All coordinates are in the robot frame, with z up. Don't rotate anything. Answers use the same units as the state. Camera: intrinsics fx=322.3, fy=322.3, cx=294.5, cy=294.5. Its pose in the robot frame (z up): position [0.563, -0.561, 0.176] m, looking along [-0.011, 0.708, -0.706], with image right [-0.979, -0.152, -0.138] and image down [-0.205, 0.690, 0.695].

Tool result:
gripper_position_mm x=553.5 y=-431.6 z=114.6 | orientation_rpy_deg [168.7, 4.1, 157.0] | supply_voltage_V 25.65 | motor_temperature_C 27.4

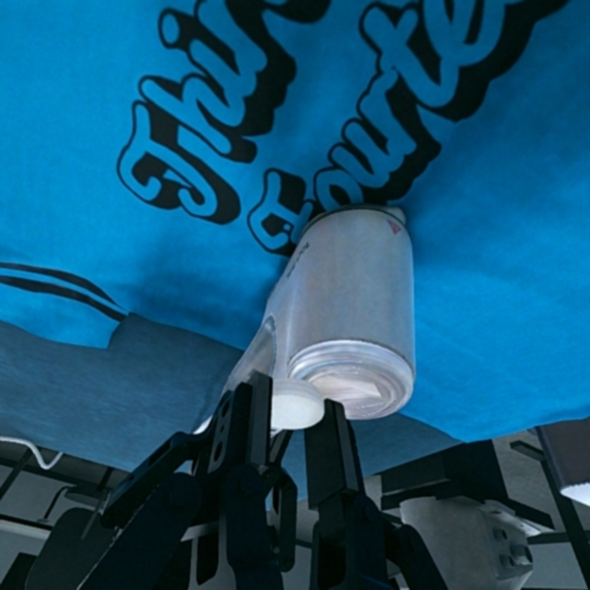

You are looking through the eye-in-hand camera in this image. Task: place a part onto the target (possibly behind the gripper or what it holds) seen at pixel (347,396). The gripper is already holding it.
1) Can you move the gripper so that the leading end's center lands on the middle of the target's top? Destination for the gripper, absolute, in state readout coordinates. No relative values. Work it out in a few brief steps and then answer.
Now at x=553.5 y=-431.6 z=114.6
Move by x=-25.5 y=-2.4 z=-3.7
x: 553.5 - 25.5 = 528.0
y: -431.6 - 2.4 = -434.0
z: 114.6 - 3.7 = 110.9
Answer: x=528.0 y=-434.0 z=110.9
